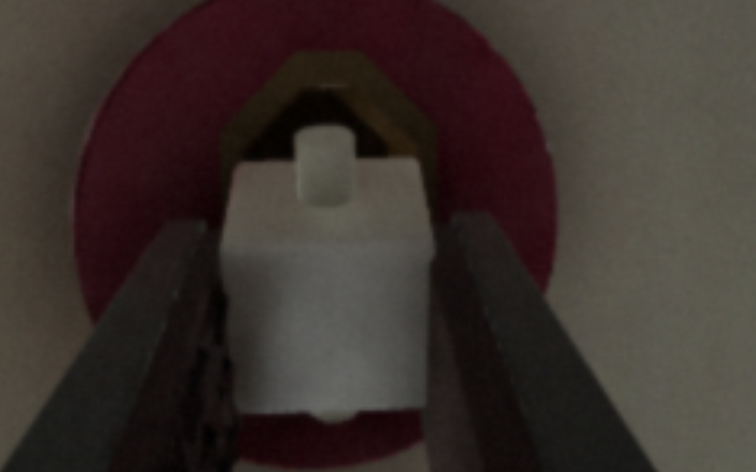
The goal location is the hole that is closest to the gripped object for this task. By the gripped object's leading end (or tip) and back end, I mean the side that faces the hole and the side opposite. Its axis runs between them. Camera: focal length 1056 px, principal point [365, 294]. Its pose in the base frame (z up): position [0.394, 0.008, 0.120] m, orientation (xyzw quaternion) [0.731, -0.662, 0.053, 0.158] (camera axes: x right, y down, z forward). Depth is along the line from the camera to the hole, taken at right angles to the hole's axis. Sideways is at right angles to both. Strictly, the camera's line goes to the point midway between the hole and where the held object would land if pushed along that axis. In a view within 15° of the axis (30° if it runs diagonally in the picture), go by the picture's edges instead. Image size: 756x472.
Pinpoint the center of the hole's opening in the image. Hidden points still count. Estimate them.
[333, 230]

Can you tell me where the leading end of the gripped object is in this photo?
[329, 237]

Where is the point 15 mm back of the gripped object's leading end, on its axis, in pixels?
[330, 319]

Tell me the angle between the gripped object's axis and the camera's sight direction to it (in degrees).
28°

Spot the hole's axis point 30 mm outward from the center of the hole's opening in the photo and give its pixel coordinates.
[434, 270]

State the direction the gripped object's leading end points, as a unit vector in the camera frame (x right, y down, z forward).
[-0.03, -0.51, 0.86]

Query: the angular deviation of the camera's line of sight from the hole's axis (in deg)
16°

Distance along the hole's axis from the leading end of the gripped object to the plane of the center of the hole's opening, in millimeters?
6.9 mm

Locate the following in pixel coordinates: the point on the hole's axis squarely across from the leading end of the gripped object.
[351, 237]

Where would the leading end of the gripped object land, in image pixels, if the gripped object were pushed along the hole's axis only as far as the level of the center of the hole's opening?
[312, 230]

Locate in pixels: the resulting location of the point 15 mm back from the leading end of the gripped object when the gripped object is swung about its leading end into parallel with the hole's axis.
[375, 257]

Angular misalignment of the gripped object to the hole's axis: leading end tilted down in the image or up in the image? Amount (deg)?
Up, 25°

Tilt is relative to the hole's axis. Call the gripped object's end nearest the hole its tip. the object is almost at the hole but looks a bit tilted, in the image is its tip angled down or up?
its tip is angled up.

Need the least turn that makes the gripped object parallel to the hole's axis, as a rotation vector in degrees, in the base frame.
[11, 23, 0]

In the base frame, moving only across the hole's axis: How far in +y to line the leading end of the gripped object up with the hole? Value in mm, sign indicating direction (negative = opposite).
-2.2

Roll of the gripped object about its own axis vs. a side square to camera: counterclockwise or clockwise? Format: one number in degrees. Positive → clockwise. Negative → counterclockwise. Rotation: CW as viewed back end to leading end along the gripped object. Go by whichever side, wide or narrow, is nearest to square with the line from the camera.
-1

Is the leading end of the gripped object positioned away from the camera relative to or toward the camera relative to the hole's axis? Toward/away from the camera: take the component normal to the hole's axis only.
Toward

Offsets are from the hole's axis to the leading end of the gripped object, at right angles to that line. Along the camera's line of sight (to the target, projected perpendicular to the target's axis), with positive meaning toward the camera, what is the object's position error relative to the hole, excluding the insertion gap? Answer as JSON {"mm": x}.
{"mm": 2.1}

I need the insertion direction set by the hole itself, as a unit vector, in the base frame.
[0.00, 0.00, -1.00]

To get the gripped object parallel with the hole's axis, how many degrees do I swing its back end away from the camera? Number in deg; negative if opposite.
5

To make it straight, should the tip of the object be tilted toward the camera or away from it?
The tip should be tilted 5° toward the camera.

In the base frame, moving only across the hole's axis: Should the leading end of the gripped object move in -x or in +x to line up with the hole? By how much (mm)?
+x, 0.2 mm
